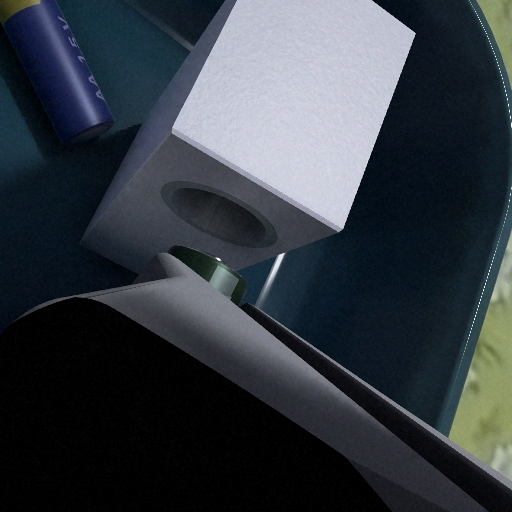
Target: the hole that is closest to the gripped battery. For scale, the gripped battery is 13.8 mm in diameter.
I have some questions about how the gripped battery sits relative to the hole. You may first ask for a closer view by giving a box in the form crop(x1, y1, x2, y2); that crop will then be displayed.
crop(140, 120, 330, 310)
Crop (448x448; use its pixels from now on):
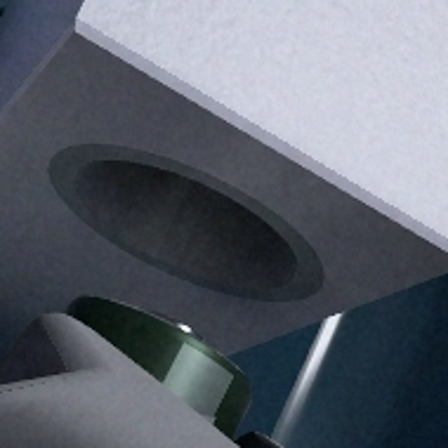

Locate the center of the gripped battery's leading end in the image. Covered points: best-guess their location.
(174, 325)

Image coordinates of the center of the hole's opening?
(185, 228)

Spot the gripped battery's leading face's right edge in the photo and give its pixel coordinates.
(258, 368)

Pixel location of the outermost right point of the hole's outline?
(296, 278)

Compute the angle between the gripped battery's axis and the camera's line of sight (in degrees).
77

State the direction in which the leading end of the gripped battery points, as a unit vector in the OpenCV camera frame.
[0.43, -0.86, 0.26]

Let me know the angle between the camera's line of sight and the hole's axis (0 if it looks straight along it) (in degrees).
69

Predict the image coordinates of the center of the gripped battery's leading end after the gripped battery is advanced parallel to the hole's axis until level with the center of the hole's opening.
(211, 241)

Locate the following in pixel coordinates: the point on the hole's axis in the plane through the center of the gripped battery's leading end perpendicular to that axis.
(147, 311)

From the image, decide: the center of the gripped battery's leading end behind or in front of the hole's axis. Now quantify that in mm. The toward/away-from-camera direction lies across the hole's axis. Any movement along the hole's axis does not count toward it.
0 mm

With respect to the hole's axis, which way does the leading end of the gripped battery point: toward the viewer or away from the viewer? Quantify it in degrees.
4° toward

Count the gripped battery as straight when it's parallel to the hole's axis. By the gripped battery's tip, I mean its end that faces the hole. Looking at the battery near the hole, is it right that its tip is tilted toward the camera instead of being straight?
Yes

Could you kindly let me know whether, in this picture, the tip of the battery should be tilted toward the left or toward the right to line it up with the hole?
The tip should be tilted toward the left.

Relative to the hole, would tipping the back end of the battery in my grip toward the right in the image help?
Yes
